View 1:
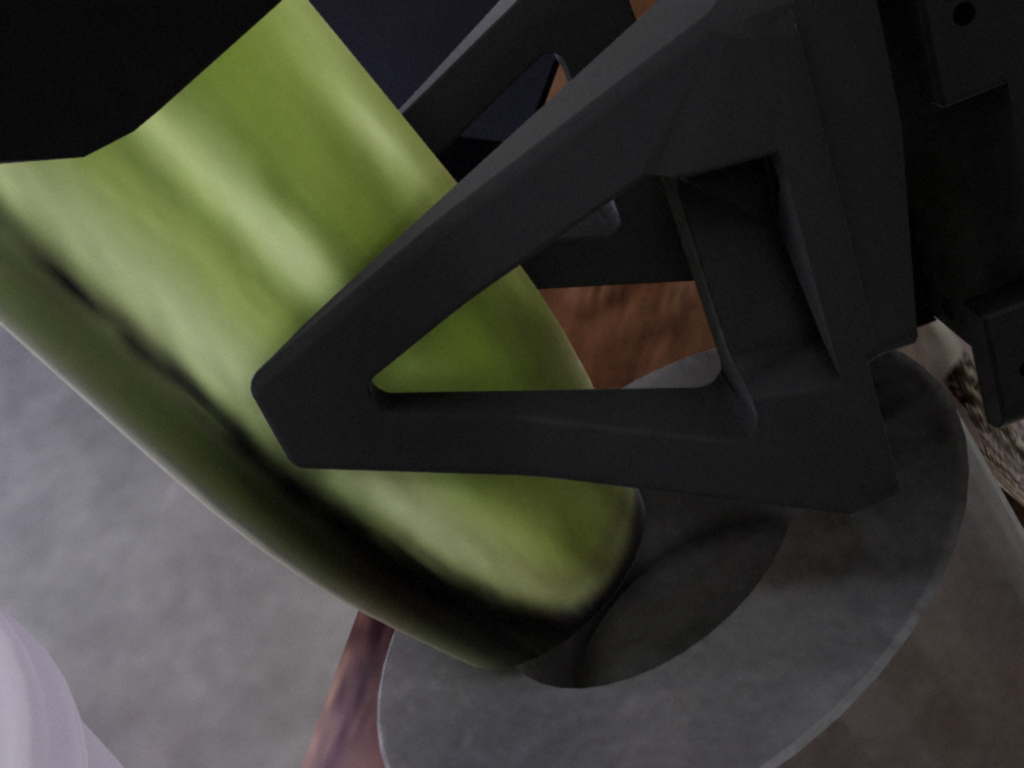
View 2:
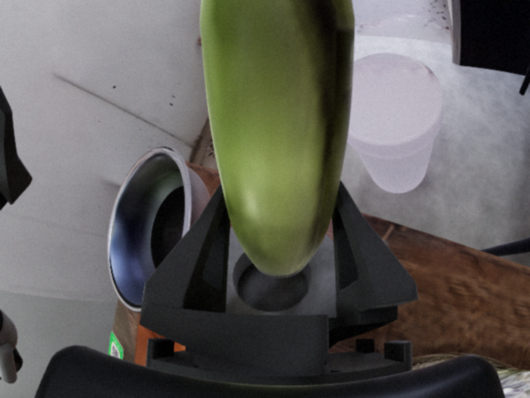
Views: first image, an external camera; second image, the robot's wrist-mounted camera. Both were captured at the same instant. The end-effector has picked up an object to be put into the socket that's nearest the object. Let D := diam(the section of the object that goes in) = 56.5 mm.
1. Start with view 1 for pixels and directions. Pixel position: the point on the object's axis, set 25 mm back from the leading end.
[460, 479]
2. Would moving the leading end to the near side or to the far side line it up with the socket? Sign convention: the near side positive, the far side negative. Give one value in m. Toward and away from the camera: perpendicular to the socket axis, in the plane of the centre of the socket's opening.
0.0094
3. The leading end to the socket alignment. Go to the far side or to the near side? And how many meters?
0.0094 m to the near side
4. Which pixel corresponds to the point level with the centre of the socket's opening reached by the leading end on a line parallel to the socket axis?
[554, 579]
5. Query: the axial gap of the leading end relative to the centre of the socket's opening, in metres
0.0027
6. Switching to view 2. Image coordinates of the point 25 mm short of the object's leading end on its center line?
[280, 233]
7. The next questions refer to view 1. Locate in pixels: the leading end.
[546, 569]
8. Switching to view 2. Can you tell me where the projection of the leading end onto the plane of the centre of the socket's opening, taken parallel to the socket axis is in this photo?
[280, 255]
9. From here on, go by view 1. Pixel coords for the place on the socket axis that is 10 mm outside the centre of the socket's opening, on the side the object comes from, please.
[608, 510]
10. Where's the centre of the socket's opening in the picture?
[638, 549]
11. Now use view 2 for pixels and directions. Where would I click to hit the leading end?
[280, 253]
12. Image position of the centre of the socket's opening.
[272, 274]
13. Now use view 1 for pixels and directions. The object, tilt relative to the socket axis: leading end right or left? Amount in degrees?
3° right
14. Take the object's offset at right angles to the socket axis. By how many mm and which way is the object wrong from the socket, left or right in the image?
15.0 mm left
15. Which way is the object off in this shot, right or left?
It's off to the left.
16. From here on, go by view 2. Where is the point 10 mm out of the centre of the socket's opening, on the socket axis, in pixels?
[271, 268]
